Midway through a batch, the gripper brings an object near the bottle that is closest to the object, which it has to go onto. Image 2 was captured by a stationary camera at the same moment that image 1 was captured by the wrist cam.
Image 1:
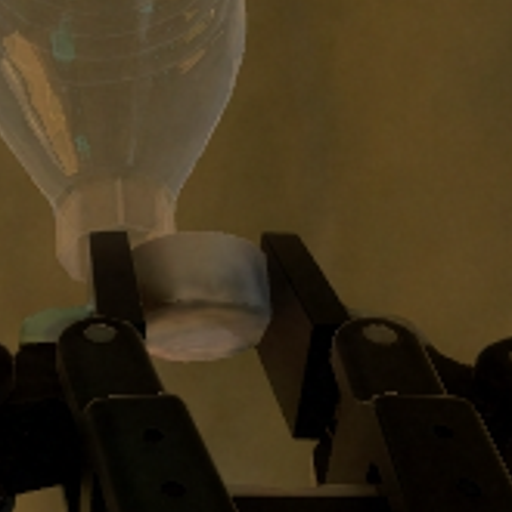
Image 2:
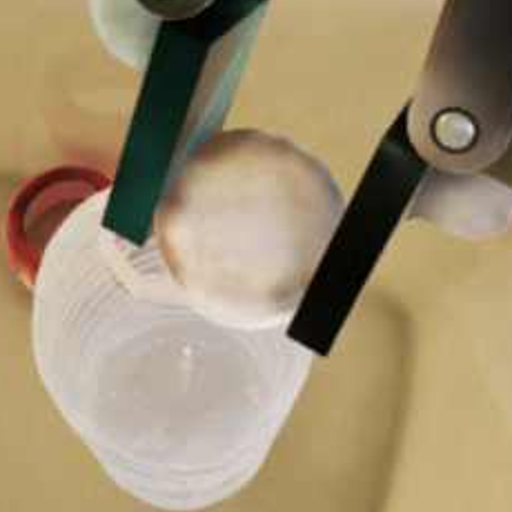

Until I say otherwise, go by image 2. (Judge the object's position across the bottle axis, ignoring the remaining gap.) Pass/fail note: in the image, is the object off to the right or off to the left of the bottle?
Off to the right
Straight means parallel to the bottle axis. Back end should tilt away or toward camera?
away
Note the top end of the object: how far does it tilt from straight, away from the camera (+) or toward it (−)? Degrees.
-3°
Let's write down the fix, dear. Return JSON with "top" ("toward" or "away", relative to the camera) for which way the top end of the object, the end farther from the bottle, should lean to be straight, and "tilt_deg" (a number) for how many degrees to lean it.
{"top": "away", "tilt_deg": 3}
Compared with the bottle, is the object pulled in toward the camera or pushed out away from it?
Pulled in
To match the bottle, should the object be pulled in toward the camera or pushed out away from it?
Pushed out
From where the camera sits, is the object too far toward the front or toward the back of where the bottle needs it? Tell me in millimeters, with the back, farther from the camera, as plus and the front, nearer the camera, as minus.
-4 mm
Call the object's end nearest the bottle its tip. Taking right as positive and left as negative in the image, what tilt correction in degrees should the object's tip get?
-3°
